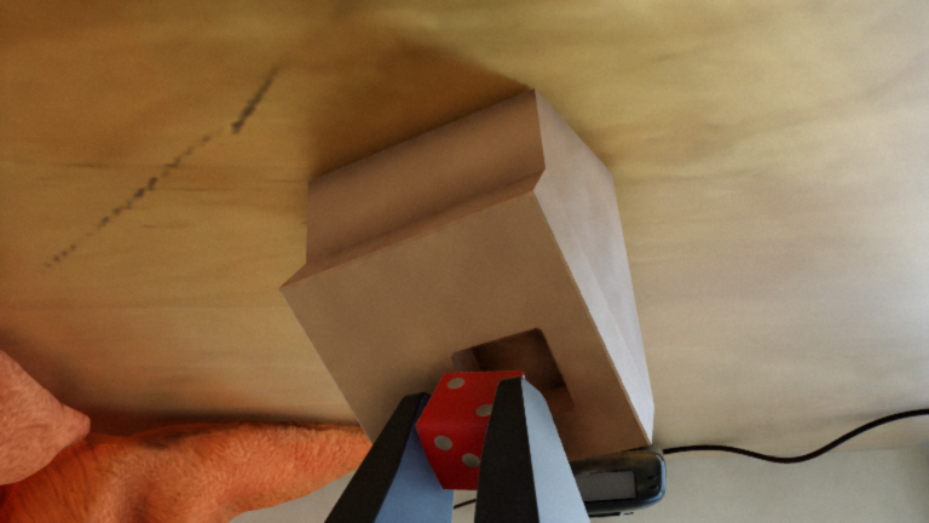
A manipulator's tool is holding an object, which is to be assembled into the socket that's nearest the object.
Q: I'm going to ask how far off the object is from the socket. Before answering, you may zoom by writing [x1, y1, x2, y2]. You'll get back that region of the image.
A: [380, 190, 690, 500]
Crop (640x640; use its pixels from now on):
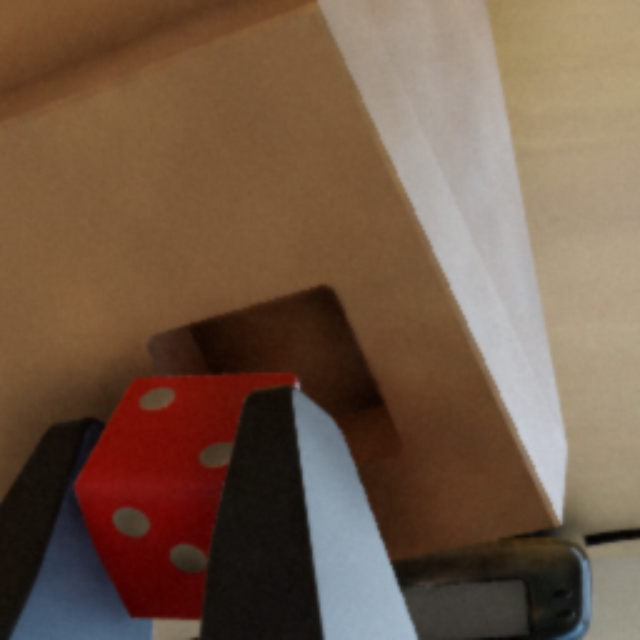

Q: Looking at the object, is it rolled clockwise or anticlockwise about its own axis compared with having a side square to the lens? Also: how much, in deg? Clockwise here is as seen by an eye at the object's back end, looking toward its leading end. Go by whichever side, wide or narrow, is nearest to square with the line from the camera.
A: 32° anticlockwise

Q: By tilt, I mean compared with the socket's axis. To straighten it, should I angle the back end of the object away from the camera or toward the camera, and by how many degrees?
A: Toward the camera, 4 degrees

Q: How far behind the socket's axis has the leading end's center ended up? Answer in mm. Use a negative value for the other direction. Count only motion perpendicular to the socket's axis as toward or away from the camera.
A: 4

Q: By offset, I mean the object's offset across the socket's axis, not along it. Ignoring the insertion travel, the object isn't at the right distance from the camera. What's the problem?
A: It's too far from the camera.

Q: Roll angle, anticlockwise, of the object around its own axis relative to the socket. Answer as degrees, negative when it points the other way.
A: -13

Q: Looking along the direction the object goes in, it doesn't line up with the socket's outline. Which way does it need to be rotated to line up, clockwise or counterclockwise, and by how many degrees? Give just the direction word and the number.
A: counterclockwise 13

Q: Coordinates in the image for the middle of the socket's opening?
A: (273, 395)

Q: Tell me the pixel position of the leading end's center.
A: (230, 439)

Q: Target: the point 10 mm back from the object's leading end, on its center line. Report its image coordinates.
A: (197, 516)

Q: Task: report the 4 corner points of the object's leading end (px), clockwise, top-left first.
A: (126, 374), (297, 367), (333, 503), (168, 503)

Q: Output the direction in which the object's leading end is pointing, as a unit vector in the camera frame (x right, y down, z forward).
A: [0.30, -0.47, 0.83]

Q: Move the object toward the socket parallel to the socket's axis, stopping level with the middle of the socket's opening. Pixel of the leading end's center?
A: (236, 422)

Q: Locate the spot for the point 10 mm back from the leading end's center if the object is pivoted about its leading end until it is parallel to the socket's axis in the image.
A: (200, 511)

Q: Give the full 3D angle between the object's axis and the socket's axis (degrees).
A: 4
